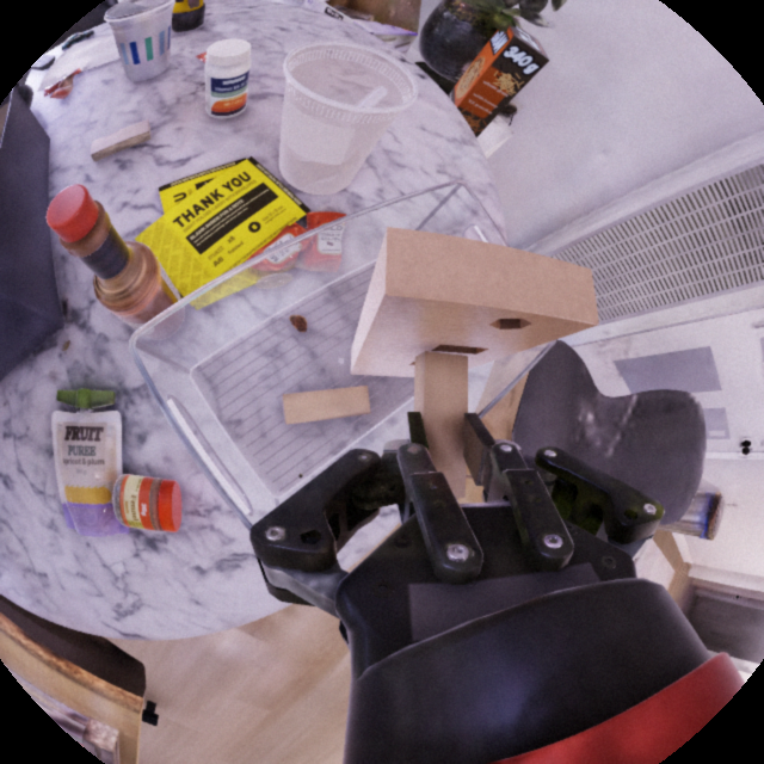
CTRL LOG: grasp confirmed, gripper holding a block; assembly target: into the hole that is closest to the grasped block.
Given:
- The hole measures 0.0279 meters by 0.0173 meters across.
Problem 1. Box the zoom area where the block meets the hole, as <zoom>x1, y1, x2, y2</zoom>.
<zoom>380, 320, 550, 490</zoom>
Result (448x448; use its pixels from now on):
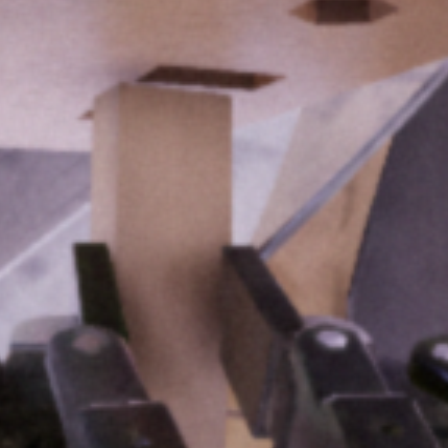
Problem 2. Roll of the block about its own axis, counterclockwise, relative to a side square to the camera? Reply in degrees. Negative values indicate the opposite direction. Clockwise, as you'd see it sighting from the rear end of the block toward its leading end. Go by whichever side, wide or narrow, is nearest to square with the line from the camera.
-24
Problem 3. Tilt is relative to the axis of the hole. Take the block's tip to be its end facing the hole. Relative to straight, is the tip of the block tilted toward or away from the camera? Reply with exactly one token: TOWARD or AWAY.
AWAY
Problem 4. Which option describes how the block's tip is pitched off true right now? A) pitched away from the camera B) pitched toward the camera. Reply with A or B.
A
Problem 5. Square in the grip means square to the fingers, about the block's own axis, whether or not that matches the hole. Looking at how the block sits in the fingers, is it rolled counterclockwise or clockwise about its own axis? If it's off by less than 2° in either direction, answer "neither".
clockwise
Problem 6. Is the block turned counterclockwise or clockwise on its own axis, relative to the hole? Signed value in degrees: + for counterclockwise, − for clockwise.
-6
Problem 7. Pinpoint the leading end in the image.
(161, 95)
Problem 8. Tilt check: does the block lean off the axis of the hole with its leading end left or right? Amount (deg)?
0°
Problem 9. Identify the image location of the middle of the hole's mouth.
(210, 78)
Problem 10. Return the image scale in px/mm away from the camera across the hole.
1.0
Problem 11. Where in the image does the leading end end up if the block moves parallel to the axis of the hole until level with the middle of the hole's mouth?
(161, 78)
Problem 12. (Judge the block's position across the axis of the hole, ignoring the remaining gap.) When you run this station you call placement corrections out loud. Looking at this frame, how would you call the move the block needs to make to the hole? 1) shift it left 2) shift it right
2
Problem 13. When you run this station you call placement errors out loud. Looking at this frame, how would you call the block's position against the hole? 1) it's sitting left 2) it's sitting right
1
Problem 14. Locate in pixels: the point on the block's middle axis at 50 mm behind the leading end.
(157, 342)
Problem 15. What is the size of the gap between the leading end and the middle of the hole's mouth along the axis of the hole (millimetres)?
3.6 mm
